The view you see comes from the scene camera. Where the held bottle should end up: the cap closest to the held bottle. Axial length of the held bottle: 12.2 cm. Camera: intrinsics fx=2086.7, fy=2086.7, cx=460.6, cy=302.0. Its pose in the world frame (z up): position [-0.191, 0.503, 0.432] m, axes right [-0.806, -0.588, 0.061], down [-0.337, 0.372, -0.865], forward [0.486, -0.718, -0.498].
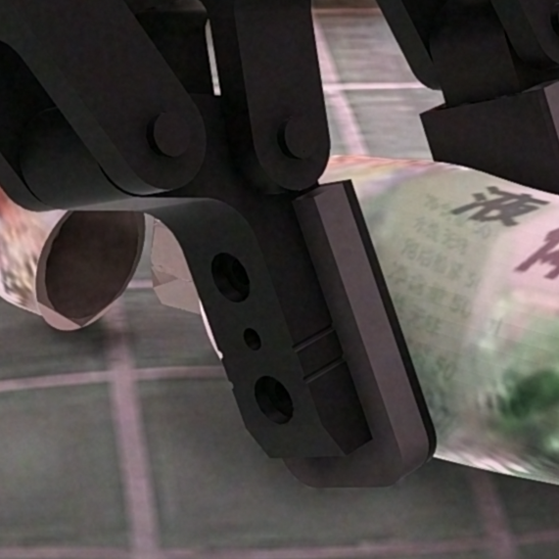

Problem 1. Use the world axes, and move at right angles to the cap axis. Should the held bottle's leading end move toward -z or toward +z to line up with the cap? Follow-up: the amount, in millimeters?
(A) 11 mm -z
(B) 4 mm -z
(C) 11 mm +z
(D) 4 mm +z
B
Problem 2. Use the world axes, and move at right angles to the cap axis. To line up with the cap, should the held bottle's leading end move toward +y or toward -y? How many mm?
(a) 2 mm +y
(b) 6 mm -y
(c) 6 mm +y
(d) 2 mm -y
c
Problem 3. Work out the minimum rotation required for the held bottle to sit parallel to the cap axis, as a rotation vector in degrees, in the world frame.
[0, -9, 1]
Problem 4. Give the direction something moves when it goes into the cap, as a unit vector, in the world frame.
[1.00, 0.00, -0.01]
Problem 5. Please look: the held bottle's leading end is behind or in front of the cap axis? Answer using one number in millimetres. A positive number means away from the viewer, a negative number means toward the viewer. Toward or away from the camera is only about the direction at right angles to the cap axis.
2
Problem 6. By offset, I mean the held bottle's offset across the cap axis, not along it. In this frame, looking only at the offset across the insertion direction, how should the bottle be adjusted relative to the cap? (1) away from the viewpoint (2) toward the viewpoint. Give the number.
2
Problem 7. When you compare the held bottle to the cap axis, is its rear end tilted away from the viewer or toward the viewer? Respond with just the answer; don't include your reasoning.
Toward
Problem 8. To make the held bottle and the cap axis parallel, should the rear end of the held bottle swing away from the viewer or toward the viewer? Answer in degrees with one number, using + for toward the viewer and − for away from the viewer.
-6
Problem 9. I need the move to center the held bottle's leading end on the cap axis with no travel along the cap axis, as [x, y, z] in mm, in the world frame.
[-0.1, 6.2, -4.1]
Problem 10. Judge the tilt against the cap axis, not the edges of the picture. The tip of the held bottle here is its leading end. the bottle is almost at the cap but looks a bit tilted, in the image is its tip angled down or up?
its tip is angled down.
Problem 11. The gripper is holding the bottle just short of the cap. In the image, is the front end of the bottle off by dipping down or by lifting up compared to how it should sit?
down
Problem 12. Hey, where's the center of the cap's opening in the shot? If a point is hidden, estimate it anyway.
[92, 257]
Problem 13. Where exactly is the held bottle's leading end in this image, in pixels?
[187, 245]
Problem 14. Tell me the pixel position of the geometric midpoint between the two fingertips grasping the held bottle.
[459, 365]
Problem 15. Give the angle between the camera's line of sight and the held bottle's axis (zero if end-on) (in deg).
47
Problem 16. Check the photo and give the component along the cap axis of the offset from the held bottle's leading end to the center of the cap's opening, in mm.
13
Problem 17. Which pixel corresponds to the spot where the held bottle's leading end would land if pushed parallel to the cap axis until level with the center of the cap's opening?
[121, 217]
